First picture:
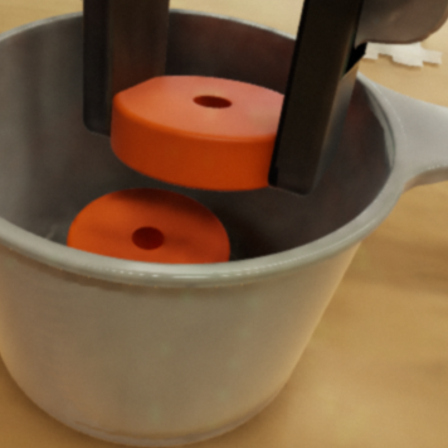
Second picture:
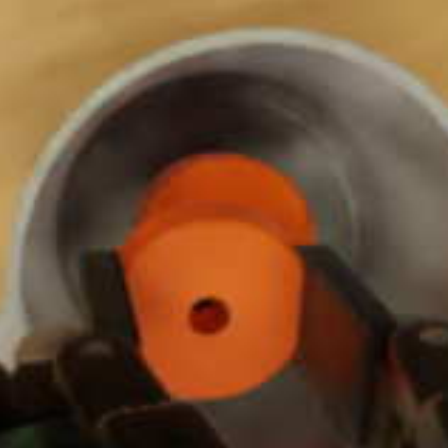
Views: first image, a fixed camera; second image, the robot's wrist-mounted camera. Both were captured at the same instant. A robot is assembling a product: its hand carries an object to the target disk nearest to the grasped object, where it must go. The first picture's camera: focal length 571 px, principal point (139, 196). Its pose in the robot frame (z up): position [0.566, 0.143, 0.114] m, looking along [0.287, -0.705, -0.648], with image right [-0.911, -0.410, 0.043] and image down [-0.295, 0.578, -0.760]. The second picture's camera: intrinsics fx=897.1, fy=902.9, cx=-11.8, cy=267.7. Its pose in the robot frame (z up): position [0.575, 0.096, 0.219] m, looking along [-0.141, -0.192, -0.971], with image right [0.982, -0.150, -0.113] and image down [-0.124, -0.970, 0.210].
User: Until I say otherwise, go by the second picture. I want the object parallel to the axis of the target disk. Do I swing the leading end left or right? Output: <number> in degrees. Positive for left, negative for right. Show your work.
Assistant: Leading end at (199, 290)
10 mm back along its center line: (211, 314)
If it were straight, that would be at (206, 303)
The difference has a component of 5.5 px right
At about 5.66 px/mm, that's 5.5 / 5.66 = 1.0 mm
Its back end leans asin(1.0 / 10) = 6° that way, so its leading end points left
Answer: -6
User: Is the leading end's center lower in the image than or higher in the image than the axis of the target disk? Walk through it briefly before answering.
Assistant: Leading end at (199, 290), target disk at (226, 243)
Gap along the axis ≈ 25.0 mm
Pushed straight on, it lands at (186, 263)
Its miss has a component of 21.6 px down in the image
Scale that way ≈ 4.56 px/mm
Offset = 21.6 / 4.56 = 4.7 mm
Answer: Lower
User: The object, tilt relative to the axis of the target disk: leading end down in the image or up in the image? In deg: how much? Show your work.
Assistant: Leading end at (199, 290)
10 mm back along its center line: (211, 314)
If it were straight, that would be at (206, 303)
The difference has a component of 11.2 px down in the image
At about 5.4 px/mm, that's 11.2 / 5.4 = 2.1 mm
Its back end leans asin(2.1 / 10) = 12° that way, so its leading end points up in the image
Answer: Up, 12 degrees
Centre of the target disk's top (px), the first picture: (148, 237)
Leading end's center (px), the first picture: (203, 150)
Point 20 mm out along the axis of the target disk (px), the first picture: (153, 167)
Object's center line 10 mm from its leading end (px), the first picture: (210, 101)
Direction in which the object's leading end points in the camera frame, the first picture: [-0.07, 0.89, 0.46]
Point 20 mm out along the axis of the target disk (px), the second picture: (241, 262)
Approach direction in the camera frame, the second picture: [0.11, -0.21, 0.97]
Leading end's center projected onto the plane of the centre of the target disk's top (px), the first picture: (190, 240)
